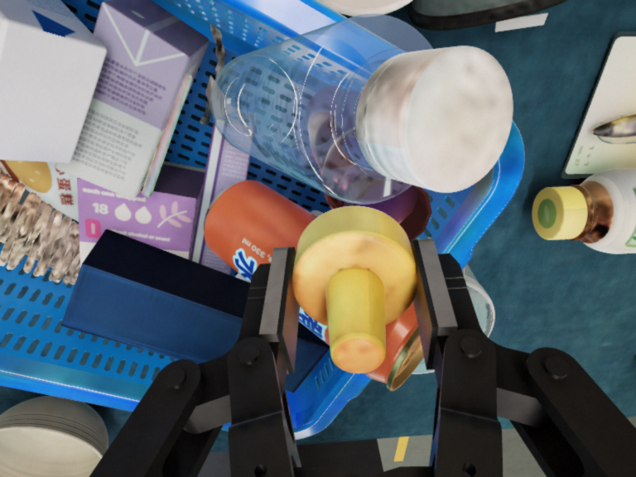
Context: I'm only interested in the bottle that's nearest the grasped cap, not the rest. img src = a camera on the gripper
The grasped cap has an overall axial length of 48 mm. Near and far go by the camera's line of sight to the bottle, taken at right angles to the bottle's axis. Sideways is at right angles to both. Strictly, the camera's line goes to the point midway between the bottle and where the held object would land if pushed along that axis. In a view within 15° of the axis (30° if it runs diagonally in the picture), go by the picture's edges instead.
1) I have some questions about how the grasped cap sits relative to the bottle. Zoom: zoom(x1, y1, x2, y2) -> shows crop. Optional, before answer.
zoom(200, 120, 520, 440)
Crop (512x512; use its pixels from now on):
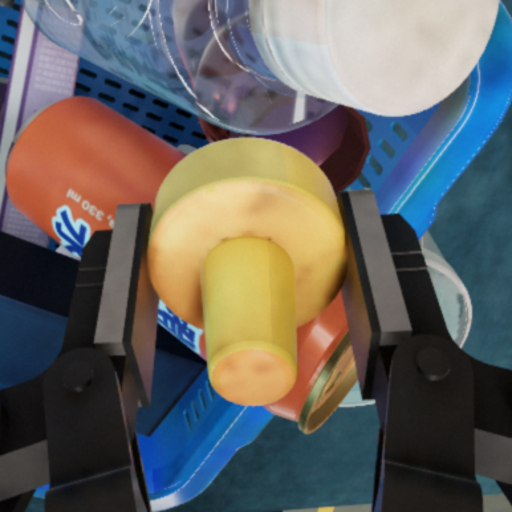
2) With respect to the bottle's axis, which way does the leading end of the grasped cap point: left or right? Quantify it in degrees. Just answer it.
6° right
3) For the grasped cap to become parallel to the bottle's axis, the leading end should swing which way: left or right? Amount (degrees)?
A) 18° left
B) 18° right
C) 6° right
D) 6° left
D
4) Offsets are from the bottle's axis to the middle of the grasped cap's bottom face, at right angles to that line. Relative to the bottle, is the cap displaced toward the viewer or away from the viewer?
Toward the viewer
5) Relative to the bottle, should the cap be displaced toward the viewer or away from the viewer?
Away from the viewer
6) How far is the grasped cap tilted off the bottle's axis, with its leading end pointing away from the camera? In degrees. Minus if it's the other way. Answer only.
+3
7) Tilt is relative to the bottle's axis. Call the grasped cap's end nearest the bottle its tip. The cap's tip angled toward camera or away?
away
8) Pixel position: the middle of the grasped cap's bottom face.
[244, 214]
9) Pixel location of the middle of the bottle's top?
[304, 154]
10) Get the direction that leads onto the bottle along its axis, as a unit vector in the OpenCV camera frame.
[-0.08, -0.54, 0.84]
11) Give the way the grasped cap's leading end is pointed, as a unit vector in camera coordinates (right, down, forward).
[0.04, -0.53, 0.84]
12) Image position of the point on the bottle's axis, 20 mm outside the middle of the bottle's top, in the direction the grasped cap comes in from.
[324, 195]
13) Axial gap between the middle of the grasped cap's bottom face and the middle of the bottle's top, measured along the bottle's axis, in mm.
27.3 mm
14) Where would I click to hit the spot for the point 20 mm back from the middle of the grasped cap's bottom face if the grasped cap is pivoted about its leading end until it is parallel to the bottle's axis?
[259, 272]
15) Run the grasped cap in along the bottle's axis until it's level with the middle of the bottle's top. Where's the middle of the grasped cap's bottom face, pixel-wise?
[228, 154]
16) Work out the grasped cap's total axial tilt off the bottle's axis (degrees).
7
